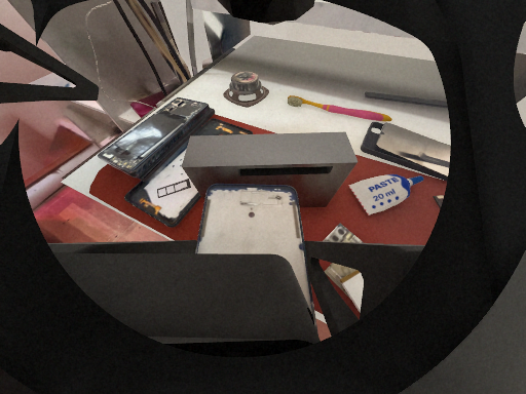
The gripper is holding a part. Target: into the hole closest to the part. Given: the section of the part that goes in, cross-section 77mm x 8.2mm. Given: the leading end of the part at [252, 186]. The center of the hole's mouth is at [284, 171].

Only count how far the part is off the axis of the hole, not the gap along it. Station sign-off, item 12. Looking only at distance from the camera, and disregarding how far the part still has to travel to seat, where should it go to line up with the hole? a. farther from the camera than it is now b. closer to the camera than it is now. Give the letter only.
b

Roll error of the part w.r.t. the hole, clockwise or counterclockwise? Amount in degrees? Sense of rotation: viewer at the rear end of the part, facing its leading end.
5° clockwise

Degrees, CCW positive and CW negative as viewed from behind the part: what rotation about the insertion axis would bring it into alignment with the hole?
5°

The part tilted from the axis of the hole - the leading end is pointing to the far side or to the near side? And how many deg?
1° to the far side
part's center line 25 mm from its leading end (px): [252, 211]
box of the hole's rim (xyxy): [237, 166, 333, 176]
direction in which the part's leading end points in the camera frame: [-0.02, -0.86, 0.51]
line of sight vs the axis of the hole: 52°
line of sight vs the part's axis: 56°
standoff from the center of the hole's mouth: 6 mm
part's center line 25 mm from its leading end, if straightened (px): [252, 211]
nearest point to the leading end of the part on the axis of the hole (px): [285, 177]
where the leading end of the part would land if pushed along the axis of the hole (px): [252, 180]
